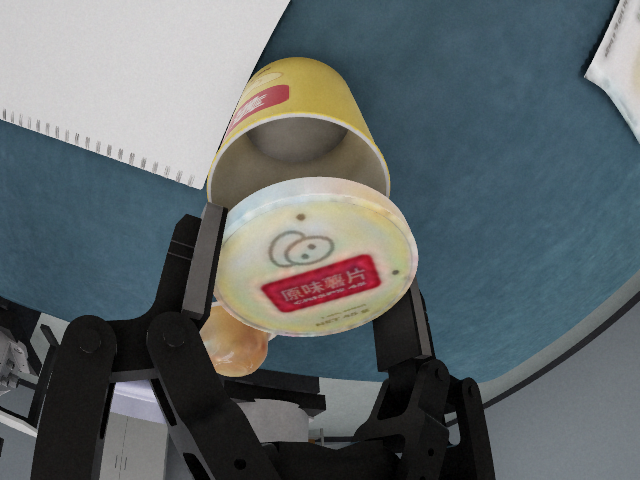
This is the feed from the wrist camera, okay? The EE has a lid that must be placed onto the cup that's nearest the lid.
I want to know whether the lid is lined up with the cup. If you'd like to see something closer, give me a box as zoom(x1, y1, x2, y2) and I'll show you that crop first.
zoom(90, 10, 450, 370)
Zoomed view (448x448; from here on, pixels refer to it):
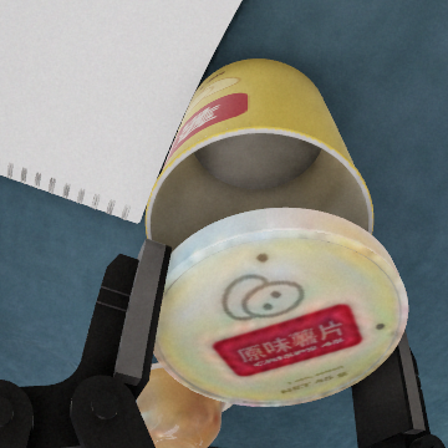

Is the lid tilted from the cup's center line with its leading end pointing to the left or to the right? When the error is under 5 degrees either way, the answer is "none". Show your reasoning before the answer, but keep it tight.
Leading end at (277, 315)
10 mm back along its center line: (280, 342)
If it were straight, that would be at (279, 343)
The difference has a component of 1.3 px to the right
At about 3.78 px/mm, that's 1.3 / 3.78 = 0.3 mm
Its tail end leans asin(0.3 / 10) = 2° that way, so its leading end points to the left
Final answer: none

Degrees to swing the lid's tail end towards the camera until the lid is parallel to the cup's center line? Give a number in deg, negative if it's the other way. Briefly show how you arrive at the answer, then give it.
If it were straight, the lid would be seen about 48° from end-on
It's seen about 47° from end-on
Its tail end leans 48 - 47 = 1° nearer to the camera, so its leading end points further from the camera
Final answer: -1

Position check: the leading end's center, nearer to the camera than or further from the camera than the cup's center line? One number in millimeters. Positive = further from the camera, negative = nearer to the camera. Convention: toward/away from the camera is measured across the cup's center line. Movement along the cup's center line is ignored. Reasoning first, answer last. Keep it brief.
Leading end at (277, 315), cup at (259, 235)
Gap along the axis ≈ 18.1 mm
Pushed straight on, it lands at (274, 272)
Its miss has a component of 37.1 px further from the camera
Scale that way ≈ 2.56 px/mm
Offset = 37.1 / 2.56 = 14.5 mm
Final answer: 14.5

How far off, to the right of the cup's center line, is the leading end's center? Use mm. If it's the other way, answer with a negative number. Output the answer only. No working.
3.8

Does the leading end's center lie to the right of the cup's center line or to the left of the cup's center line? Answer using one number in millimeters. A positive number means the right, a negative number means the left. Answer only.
3.8
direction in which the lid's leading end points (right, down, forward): [-0.10, -0.68, 0.73]
